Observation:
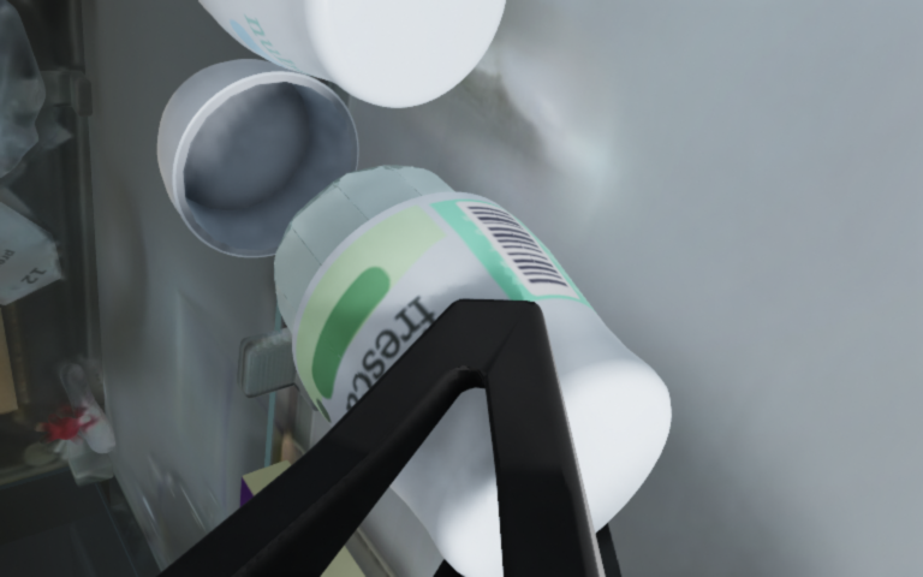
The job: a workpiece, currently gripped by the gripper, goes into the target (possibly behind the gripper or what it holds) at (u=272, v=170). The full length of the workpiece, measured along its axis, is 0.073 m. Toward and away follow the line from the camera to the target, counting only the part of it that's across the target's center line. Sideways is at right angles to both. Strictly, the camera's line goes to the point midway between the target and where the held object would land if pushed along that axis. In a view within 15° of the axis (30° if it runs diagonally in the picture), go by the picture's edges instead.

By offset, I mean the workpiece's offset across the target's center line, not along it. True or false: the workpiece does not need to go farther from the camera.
False
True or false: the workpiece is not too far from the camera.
True
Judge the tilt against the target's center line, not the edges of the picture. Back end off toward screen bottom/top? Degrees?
Toward screen bottom, 5°
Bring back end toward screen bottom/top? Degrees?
Toward screen top, 5°
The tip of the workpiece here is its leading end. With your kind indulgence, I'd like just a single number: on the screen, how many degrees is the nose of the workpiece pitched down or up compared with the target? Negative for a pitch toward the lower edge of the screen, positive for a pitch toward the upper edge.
+5°
